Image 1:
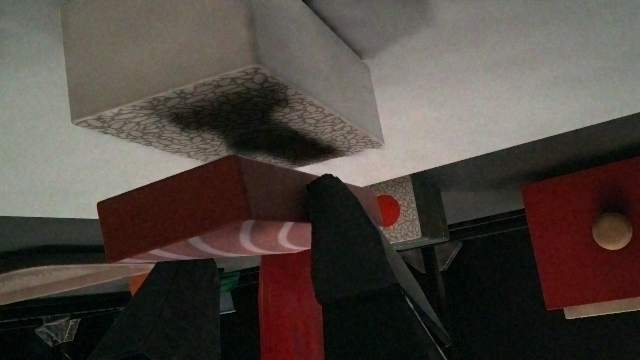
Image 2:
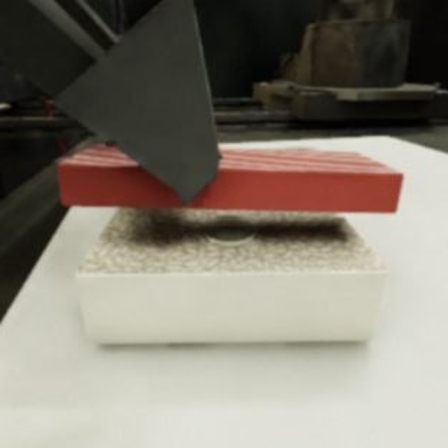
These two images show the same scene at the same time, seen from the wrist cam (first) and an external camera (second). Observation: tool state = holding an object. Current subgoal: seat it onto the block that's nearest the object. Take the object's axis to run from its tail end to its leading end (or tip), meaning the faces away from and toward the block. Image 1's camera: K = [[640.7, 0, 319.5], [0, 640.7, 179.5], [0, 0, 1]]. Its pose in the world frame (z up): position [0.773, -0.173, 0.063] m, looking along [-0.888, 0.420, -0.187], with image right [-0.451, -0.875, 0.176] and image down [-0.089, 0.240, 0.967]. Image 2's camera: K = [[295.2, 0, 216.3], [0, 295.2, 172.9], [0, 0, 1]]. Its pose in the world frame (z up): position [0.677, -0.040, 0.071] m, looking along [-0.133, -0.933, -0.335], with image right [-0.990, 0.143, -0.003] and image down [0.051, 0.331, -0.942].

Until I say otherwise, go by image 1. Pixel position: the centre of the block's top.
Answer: (260, 145)
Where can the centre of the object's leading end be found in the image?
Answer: (268, 194)
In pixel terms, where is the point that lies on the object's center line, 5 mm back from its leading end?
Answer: (274, 218)
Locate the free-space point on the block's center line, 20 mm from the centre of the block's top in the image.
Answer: (276, 242)
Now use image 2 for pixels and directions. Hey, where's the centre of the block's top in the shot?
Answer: (229, 227)
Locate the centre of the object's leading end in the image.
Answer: (229, 192)
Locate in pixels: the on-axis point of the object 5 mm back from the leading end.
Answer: (230, 174)
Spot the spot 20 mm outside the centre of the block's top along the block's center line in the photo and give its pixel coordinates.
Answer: (230, 156)
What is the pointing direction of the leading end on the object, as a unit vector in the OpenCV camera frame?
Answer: [-0.03, 0.96, 0.27]
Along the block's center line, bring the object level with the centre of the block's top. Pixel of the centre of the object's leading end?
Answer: (229, 227)
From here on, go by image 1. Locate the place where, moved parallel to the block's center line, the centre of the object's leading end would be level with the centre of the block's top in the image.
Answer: (260, 145)
